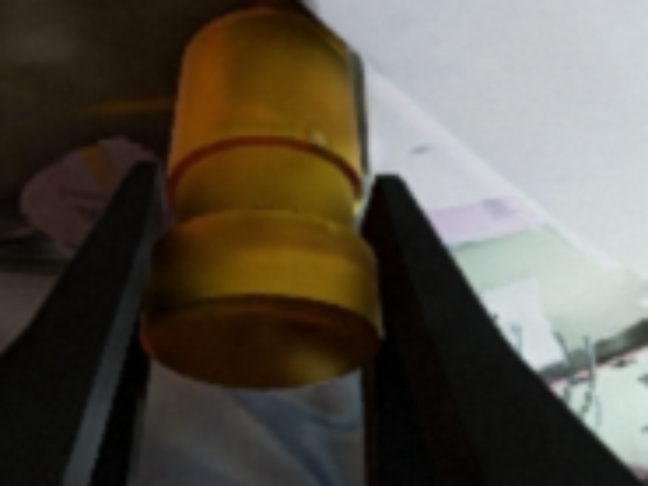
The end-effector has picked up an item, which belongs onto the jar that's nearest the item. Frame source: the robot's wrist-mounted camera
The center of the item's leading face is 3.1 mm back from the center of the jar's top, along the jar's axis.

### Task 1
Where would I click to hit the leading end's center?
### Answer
(262, 272)

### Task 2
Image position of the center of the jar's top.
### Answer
(263, 260)

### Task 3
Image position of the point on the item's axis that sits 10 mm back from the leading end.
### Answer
(261, 342)

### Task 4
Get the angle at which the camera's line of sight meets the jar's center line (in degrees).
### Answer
59

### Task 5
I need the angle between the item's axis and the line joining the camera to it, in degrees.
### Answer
60

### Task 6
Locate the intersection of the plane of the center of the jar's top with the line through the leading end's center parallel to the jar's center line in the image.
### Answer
(262, 251)

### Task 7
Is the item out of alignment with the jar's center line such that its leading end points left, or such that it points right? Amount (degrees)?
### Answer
0°
